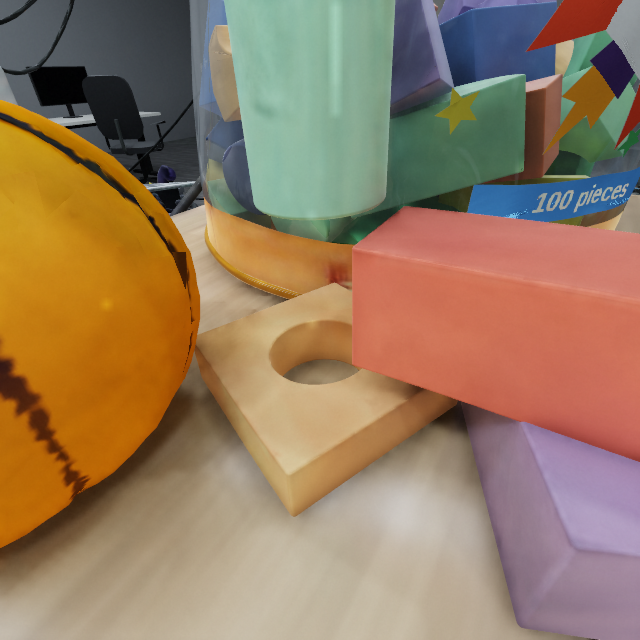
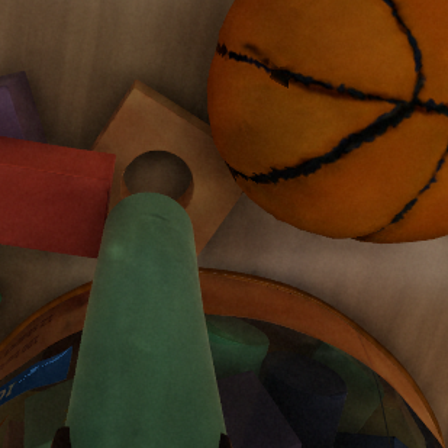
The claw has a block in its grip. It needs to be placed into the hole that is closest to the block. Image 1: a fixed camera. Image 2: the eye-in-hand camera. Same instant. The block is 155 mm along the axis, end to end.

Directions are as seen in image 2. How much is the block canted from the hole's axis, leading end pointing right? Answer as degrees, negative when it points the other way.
-1
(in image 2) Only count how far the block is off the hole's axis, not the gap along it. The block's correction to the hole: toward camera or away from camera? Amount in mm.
Away from camera, 2 mm.
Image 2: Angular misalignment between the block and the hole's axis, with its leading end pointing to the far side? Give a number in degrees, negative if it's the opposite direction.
1
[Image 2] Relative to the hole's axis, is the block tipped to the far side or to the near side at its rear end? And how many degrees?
1° to the near side
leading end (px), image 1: [319, 199]
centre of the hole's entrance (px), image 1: [320, 349]
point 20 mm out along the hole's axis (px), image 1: [318, 303]
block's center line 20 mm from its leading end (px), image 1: [315, 119]
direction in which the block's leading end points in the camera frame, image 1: [0.06, 0.83, 0.56]
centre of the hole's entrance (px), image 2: [156, 186]
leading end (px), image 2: [148, 233]
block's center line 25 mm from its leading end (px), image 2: [147, 262]
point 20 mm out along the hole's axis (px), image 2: [155, 202]
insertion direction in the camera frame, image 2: [0.06, -0.24, 0.97]
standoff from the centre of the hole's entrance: 56 mm
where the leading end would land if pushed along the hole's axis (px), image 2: [151, 182]
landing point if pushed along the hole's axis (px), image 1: [325, 354]
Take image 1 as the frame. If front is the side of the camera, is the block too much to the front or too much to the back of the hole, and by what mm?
Too much to the front, 3 mm.
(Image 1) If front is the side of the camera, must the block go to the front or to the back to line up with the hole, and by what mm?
To the back, 3 mm.
